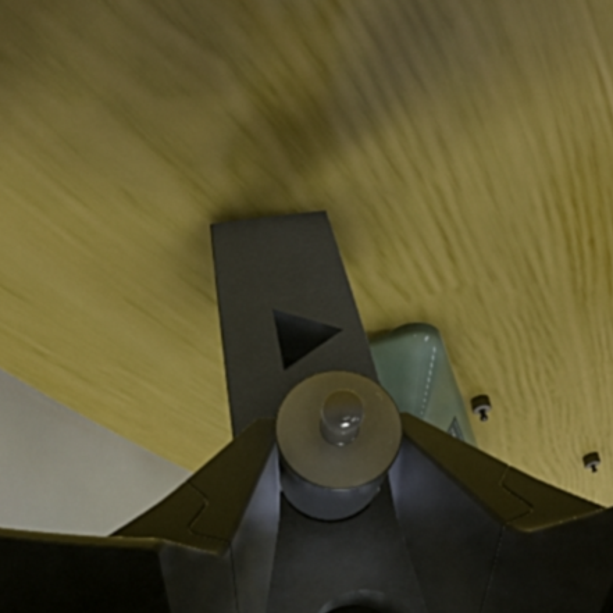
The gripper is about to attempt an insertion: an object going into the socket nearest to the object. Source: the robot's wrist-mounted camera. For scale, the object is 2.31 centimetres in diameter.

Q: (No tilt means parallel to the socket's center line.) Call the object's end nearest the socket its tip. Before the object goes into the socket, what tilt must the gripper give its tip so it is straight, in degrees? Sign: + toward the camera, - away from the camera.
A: +6°
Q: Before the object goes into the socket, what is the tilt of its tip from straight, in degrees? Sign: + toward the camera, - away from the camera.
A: -6°
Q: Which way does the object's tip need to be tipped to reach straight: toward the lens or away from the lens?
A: Toward the lens, by 6°.
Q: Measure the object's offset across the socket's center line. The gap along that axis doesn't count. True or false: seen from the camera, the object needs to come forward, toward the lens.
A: False
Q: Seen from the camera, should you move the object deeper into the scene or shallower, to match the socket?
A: Deeper
